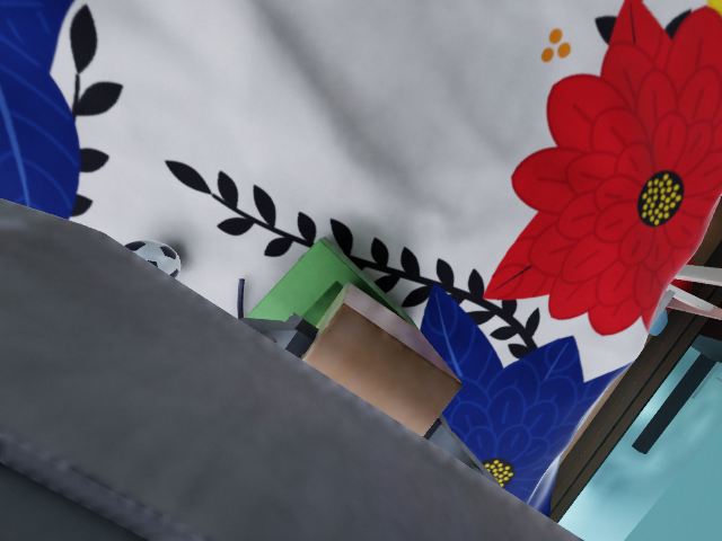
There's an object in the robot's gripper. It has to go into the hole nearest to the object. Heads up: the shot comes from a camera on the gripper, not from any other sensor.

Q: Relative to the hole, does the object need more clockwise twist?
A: Yes.

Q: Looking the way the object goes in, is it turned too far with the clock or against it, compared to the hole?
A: Against it

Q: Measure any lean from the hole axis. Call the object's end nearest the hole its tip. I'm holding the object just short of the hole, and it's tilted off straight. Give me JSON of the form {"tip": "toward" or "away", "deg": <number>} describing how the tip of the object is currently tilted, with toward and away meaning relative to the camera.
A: {"tip": "away", "deg": 5}

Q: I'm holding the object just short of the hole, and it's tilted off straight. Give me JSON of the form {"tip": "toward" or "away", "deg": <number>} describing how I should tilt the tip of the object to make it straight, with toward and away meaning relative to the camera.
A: {"tip": "toward", "deg": 5}

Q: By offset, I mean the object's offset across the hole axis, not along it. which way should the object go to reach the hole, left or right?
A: left

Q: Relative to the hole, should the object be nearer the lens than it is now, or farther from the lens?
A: Farther

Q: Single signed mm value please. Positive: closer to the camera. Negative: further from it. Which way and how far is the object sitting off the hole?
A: 4.1

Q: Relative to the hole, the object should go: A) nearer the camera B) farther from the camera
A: B
